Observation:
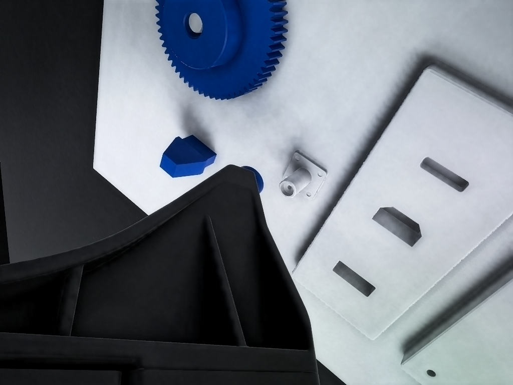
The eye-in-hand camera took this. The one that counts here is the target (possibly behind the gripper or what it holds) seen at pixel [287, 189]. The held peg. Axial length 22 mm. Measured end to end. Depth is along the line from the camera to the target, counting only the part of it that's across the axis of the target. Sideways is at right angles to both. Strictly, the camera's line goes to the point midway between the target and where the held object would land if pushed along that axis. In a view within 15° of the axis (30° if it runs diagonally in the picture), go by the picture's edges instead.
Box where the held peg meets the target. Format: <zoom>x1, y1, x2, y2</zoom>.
<zoom>180, 110, 320, 250</zoom>
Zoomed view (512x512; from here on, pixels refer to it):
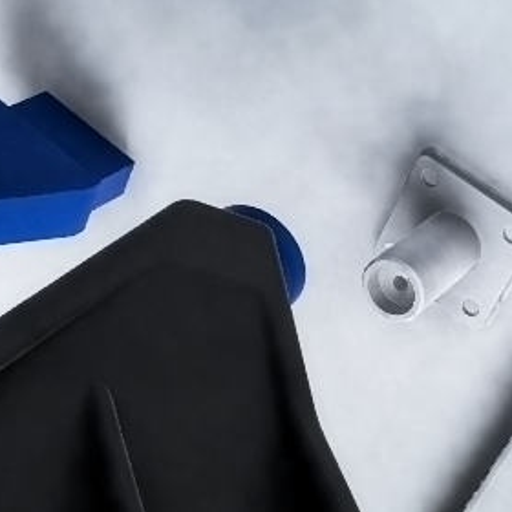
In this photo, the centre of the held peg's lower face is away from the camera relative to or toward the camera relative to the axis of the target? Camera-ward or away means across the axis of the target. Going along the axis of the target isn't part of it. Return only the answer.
Away
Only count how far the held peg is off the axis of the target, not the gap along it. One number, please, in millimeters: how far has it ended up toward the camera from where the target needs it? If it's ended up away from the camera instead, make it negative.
-9.7 mm
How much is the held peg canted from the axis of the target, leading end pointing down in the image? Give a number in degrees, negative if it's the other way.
-5
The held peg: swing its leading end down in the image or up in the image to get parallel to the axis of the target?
Down
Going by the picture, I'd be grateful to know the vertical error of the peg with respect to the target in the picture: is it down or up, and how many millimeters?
Up, 12.6 mm
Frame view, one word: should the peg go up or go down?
down
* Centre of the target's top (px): (391, 290)
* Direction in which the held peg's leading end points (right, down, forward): [0.49, -0.46, 0.74]
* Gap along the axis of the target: 5.0 mm
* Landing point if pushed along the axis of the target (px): (278, 241)
